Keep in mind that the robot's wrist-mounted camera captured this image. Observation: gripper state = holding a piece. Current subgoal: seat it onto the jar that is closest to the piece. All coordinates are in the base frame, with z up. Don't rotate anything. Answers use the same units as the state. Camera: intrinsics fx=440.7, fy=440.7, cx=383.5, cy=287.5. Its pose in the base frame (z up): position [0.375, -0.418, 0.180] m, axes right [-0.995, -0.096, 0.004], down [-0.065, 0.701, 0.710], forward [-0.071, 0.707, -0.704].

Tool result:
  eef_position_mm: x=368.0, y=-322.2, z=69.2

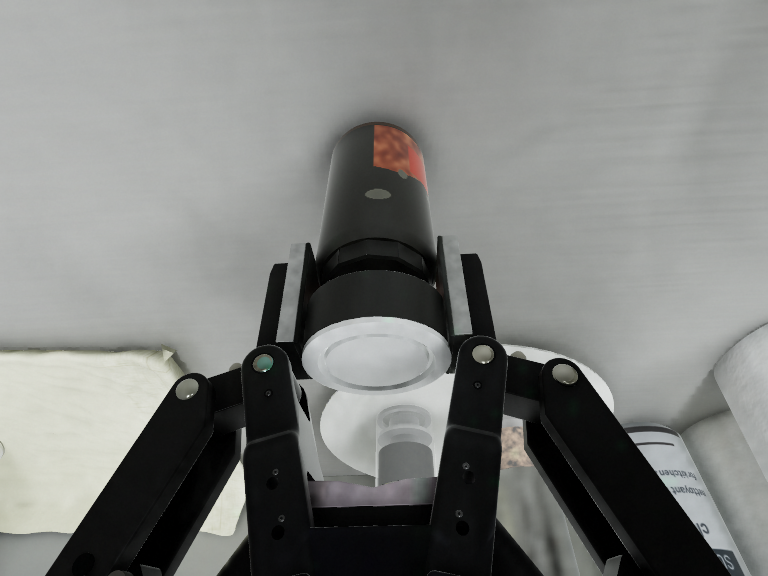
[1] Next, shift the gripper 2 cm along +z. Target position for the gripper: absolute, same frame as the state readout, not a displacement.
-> x=368.0, y=-322.2, z=89.2
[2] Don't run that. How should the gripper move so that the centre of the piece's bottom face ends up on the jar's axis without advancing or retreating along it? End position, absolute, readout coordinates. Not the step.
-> x=368.0, y=-320.4, z=69.2
